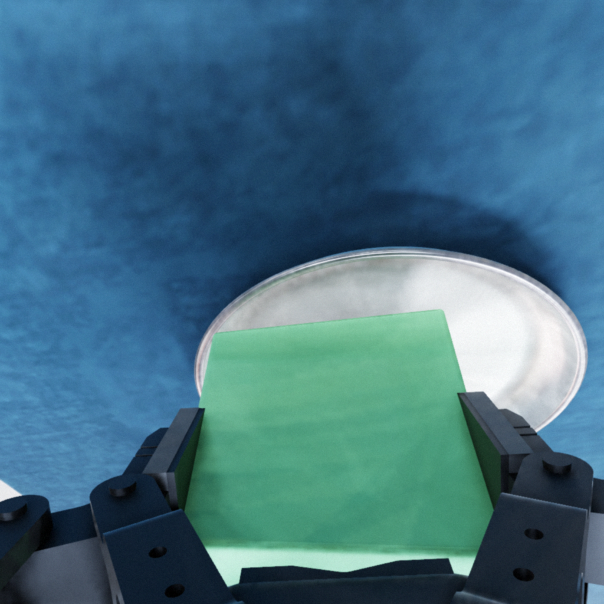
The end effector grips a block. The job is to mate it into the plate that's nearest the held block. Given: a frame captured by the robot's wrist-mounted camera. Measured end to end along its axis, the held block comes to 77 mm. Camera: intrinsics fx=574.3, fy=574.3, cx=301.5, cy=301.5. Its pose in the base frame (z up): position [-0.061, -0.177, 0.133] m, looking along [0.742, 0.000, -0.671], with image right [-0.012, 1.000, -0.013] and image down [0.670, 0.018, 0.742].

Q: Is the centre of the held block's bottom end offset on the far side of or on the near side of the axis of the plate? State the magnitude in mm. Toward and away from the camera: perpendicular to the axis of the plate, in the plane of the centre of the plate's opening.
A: 18.6 mm to the near side
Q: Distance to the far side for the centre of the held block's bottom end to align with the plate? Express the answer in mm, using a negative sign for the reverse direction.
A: 18.6
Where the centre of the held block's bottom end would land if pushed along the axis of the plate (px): (331, 362)
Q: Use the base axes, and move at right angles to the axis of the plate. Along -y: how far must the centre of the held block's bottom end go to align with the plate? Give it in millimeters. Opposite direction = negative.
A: -19.9
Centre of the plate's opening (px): (383, 389)
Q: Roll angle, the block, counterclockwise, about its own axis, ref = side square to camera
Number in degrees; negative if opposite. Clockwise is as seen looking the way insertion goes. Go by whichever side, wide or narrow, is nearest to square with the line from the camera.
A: -1
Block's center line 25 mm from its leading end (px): (339, 450)
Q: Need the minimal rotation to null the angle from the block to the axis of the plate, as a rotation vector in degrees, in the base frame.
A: [3, 15, 0]
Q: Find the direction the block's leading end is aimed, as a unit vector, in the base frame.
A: [0.25, -0.05, -0.97]
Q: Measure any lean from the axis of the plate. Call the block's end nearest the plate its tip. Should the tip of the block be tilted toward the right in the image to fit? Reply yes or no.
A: yes
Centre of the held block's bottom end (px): (332, 392)
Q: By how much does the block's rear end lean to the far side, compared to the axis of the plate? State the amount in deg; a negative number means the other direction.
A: -14
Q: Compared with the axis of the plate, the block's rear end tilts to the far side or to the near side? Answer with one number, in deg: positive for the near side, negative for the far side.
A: 14
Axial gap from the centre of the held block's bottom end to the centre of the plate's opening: 12.4 mm
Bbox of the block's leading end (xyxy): [210, 307, 443, 464]
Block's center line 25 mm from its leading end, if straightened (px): (334, 462)
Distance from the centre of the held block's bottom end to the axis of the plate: 25.7 mm
